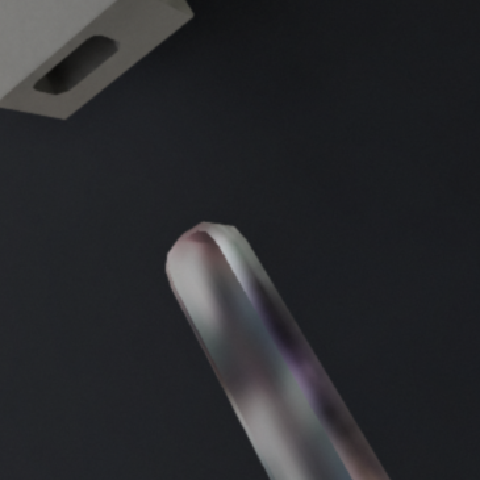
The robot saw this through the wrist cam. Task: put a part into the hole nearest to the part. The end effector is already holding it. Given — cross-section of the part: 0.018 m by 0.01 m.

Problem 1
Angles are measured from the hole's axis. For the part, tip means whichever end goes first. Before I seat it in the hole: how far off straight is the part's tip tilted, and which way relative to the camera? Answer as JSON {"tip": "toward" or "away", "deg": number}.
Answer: {"tip": "away", "deg": 13}

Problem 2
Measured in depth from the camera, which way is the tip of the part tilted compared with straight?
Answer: Away from the camera

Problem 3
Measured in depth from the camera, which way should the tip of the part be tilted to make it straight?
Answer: Toward the camera

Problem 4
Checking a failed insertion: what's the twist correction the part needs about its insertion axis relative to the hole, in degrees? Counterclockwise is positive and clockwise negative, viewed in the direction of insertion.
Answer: -8°

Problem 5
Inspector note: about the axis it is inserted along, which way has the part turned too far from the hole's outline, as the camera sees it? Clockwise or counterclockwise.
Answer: counterclockwise

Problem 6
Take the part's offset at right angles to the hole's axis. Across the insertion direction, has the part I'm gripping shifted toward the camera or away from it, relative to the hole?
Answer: It has shifted away from the camera.

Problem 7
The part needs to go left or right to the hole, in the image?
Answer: Left

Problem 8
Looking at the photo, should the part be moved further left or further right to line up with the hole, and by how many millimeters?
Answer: Further left, 5.1 mm

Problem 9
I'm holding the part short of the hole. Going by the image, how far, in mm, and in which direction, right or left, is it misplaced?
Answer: 5.1 mm, right
